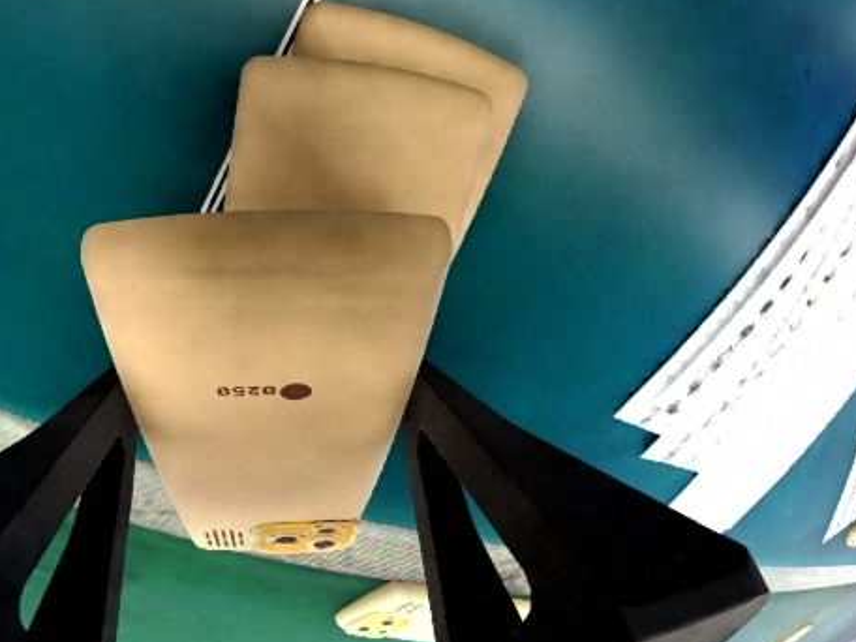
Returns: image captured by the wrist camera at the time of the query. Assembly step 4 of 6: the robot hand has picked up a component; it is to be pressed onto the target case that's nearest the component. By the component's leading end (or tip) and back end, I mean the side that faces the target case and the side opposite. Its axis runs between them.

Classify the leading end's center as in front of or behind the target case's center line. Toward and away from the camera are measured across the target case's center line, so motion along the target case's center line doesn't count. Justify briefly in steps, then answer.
Leading end at (270, 438), target case at (324, 350)
Gap along the axis ≈ 21.2 mm
Pushed straight on, it lands at (268, 374)
Its miss has a component of 19.3 px away from the viewer
Scale that way ≈ 2.96 px/mm
Offset = 19.3 / 2.96 = 6.5 mm
Answer: Behind

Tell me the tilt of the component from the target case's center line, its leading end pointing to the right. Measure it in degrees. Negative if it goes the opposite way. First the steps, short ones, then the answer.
Leading end at (270, 438)
10 mm back along its center line: (271, 478)
If it were straight, that would be at (271, 472)
The difference has a component of 0.7 px to the left
At about 4.63 px/mm, that's 0.7 / 4.63 = 0.2 mm
Its back end leans asin(0.2 / 10) = 1° that way, so its leading end points to the right
Answer: 1

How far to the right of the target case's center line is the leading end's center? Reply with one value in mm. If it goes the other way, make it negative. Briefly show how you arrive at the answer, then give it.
Leading end at (270, 438), target case at (324, 350)
Gap along the axis ≈ 21.2 mm
Pushed straight on, it lands at (268, 374)
Its miss has a component of 58.1 px to the left
Scale that way ≈ 4.02 px/mm
Offset = 58.1 / 4.02 = 14.5 mm
Answer: -14.5

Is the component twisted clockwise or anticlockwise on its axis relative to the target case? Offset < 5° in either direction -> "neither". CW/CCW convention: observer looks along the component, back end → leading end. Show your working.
Across its leading end, its midline runs from (148, 439) to (391, 432)
Matched to the target case, that would run from (146, 432) to (387, 439)
So it's rolled about 8° anticlockwise
Answer: Anticlockwise

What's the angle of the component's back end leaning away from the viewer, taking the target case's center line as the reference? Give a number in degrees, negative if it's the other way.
14

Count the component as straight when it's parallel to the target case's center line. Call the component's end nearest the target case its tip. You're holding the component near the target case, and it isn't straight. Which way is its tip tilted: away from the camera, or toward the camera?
toward
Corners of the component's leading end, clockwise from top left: (70, 217), (459, 206), (357, 525), (186, 530)
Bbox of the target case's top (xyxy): [213, 80, 489, 502]
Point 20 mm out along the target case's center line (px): (332, 409)
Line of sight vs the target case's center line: 41°
